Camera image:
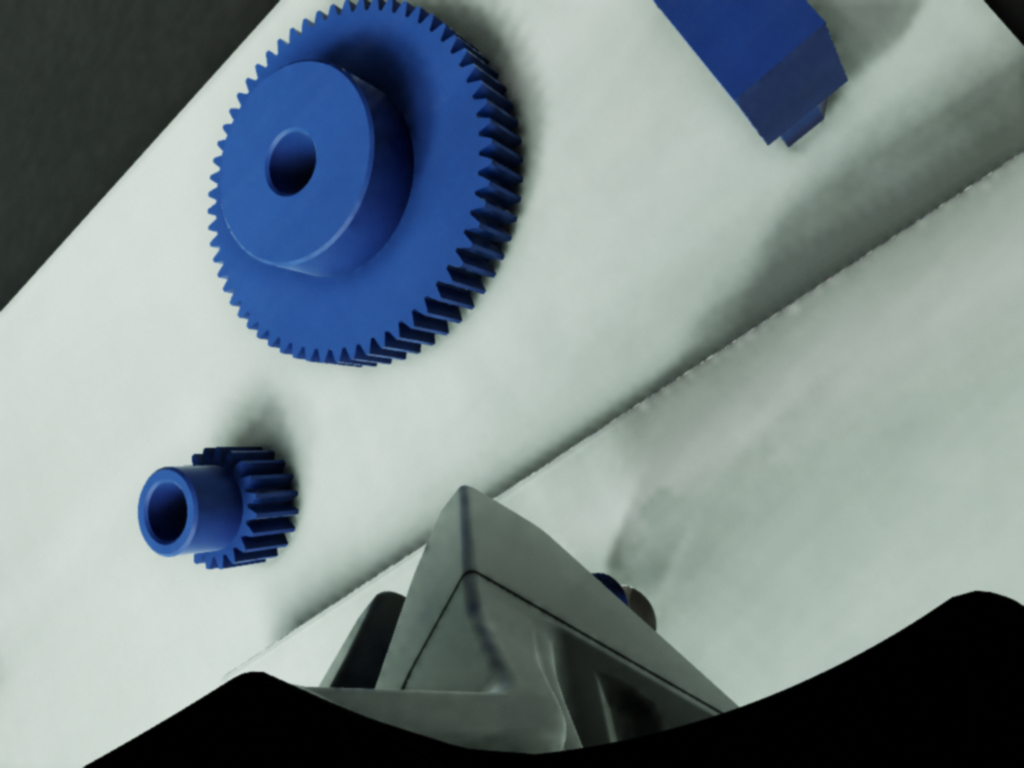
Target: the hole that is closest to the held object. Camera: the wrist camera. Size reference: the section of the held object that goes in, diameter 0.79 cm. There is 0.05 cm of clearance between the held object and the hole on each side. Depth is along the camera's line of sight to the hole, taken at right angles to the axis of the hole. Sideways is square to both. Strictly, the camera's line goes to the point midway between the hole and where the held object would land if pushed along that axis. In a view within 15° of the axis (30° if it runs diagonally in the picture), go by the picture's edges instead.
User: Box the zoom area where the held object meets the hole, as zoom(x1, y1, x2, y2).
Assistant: zoom(530, 490, 760, 720)
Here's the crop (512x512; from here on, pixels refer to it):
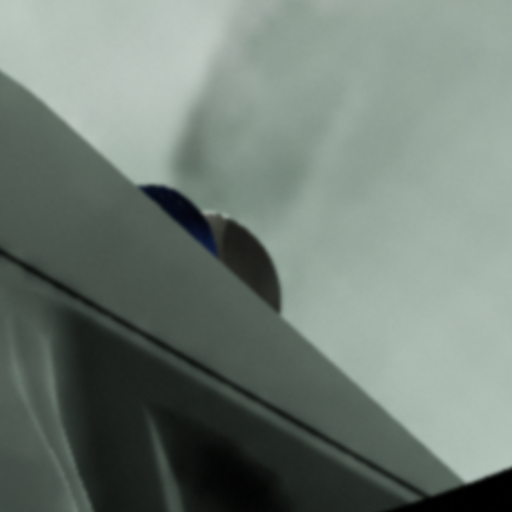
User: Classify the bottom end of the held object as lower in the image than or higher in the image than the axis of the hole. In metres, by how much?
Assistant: Higher, 0.003 m
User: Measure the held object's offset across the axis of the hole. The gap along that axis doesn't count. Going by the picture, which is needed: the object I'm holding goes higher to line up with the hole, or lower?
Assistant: lower
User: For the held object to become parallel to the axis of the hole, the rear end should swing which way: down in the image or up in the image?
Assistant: Down
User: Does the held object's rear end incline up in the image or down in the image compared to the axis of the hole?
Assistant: Up
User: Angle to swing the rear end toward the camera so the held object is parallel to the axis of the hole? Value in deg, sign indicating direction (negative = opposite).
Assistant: 3
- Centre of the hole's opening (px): (205, 291)
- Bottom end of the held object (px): (156, 256)
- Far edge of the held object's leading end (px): (100, 282)
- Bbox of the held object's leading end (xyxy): [96, 184, 219, 328]
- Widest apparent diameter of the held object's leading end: 146 px
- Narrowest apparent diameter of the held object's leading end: 121 px
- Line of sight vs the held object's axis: 30 degrees
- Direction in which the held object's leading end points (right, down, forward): [0.58, 0.16, 0.80]
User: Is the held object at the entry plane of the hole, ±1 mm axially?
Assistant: No
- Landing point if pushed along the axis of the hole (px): (192, 241)
